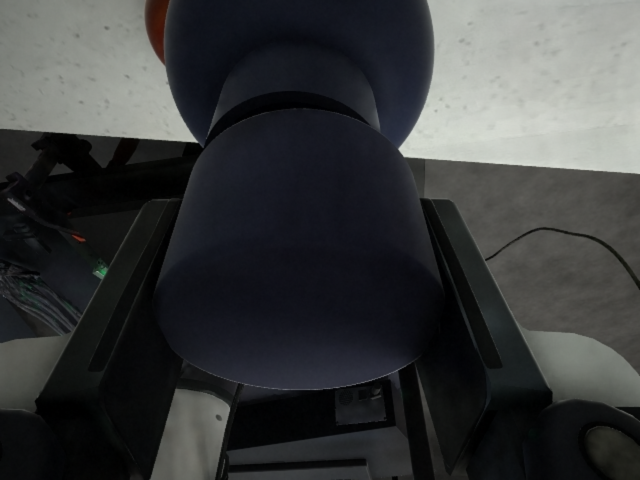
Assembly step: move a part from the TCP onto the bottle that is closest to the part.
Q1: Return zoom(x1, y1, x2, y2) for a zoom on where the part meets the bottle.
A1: zoom(110, 0, 500, 390)
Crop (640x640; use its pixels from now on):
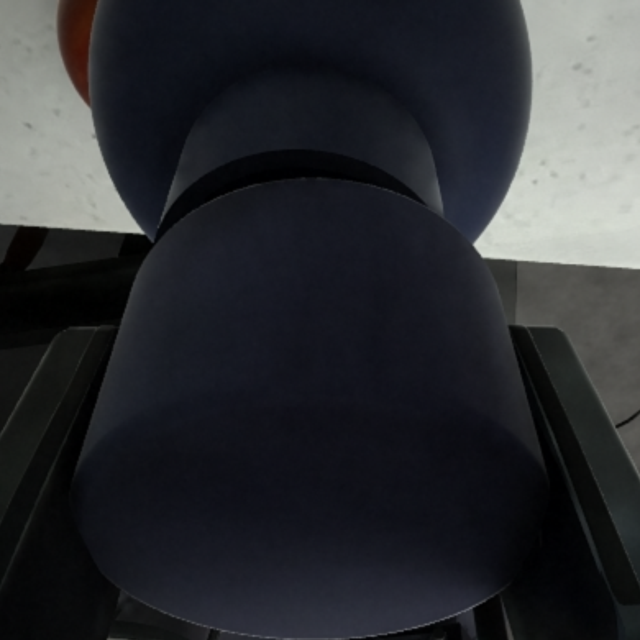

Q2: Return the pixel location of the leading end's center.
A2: (317, 338)

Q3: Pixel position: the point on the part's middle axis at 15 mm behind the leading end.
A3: (315, 439)

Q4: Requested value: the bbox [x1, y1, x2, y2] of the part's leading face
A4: [130, 173, 500, 449]

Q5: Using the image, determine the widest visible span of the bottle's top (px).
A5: 304

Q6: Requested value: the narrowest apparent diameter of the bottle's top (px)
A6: 241

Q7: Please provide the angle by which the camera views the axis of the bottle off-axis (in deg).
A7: 39

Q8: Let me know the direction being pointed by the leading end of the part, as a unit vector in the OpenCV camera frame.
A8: [-0.02, -0.74, 0.67]

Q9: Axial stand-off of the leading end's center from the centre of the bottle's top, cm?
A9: 0.68 cm

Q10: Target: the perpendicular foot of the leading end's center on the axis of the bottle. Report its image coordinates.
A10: (301, 327)

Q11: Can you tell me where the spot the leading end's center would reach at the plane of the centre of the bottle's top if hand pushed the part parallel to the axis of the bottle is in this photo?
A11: (318, 301)

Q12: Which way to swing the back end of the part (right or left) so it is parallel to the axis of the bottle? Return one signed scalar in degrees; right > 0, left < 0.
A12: -1

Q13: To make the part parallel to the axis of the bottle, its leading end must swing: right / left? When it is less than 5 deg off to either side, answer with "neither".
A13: neither

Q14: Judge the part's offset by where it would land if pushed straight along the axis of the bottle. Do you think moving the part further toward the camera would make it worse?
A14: No

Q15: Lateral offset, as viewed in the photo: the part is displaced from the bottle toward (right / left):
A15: Right
